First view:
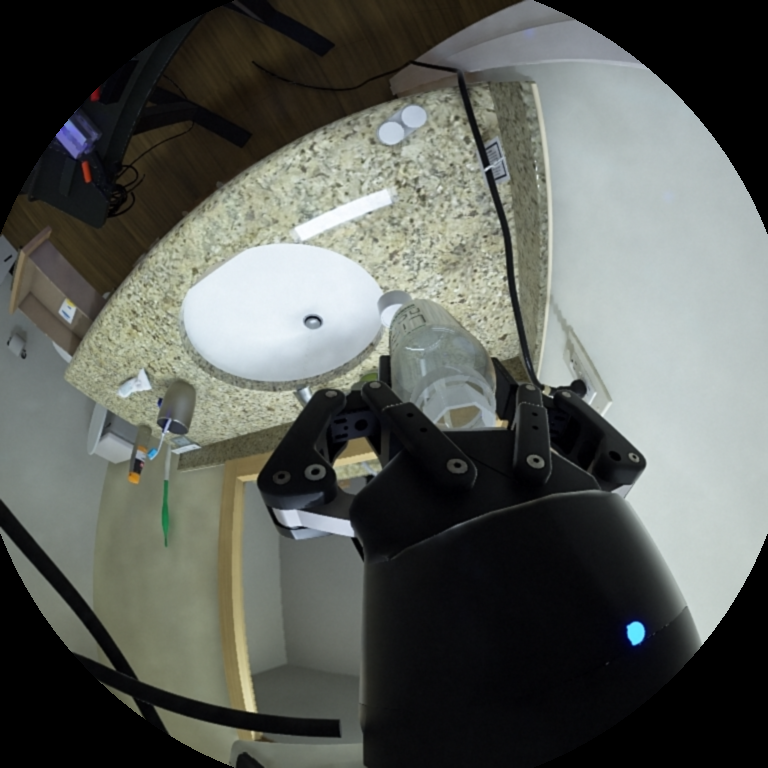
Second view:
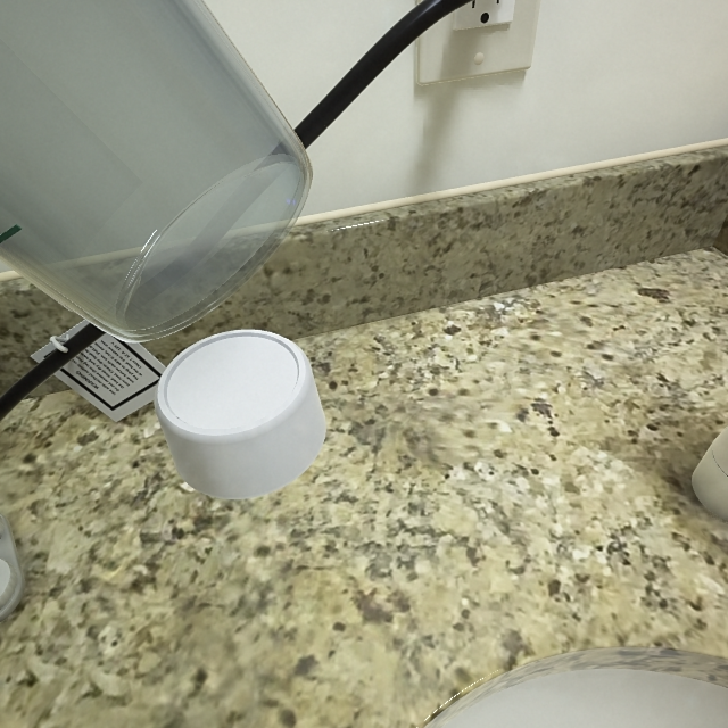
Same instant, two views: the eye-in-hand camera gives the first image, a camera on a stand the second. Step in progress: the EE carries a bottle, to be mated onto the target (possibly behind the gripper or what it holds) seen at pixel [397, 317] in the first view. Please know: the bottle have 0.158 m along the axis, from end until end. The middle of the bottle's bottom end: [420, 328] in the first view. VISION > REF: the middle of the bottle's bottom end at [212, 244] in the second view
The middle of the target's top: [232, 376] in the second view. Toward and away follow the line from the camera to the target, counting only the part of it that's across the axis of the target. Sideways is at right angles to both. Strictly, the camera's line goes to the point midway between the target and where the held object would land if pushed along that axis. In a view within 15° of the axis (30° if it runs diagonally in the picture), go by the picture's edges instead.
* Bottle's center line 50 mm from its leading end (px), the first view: [428, 346]
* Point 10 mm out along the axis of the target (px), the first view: [398, 324]
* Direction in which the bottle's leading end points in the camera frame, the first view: [0.01, -0.45, 0.89]
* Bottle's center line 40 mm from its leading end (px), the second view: [43, 71]
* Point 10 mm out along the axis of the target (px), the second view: [221, 341]
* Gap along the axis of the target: 21.5 mm
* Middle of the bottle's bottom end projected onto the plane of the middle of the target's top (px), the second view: [234, 322]
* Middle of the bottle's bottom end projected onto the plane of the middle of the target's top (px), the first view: [416, 312]
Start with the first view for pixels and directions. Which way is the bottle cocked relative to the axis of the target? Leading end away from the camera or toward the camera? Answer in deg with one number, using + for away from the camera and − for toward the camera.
29
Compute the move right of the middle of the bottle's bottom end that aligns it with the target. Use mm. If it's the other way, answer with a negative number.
-18.6
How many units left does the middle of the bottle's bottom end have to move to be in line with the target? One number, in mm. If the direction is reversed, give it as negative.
18.6
